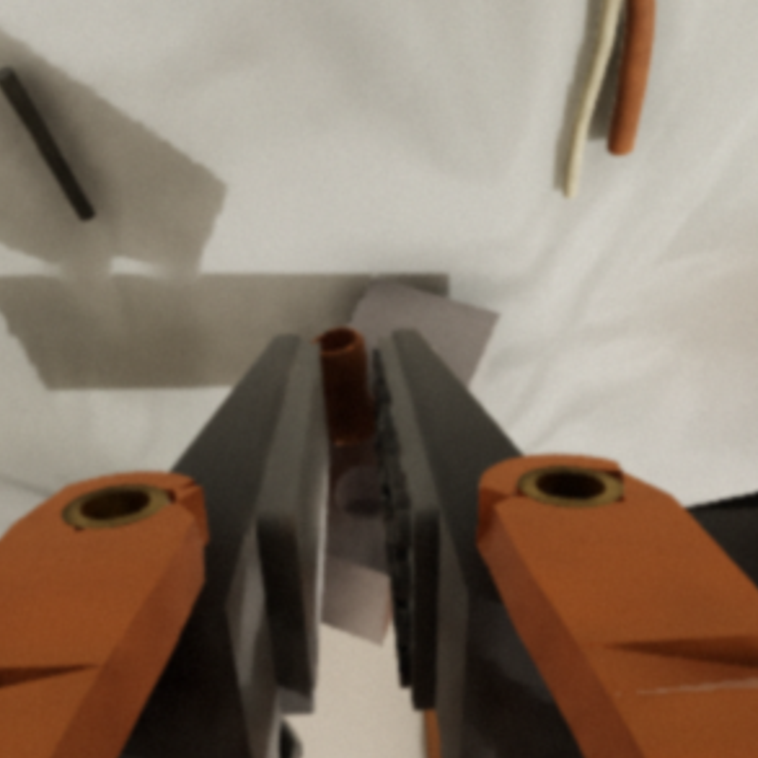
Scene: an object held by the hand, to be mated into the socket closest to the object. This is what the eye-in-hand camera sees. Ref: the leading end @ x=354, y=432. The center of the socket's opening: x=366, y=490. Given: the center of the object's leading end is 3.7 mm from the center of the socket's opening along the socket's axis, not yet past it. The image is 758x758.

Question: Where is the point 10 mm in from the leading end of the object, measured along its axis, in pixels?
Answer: x=344, y=382

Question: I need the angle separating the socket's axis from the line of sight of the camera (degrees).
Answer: 34

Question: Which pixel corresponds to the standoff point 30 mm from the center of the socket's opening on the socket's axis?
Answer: x=369, y=360

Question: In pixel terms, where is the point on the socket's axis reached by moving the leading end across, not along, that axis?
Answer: x=366, y=477

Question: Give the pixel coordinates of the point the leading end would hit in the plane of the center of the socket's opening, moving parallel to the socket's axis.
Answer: x=354, y=446

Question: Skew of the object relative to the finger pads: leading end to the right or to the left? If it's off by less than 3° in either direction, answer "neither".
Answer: right

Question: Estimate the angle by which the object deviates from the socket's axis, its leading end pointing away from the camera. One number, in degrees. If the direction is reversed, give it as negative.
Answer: -13

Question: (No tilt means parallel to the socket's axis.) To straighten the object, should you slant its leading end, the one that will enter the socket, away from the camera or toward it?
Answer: away

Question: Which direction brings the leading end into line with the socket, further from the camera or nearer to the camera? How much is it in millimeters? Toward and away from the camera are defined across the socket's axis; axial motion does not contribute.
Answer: 9 mm nearer

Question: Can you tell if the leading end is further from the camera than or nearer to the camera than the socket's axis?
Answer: further

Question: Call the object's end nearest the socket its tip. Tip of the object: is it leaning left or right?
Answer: Right.

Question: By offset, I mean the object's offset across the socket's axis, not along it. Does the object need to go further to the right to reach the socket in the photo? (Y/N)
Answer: Y

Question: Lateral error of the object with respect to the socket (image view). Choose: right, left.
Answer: Left
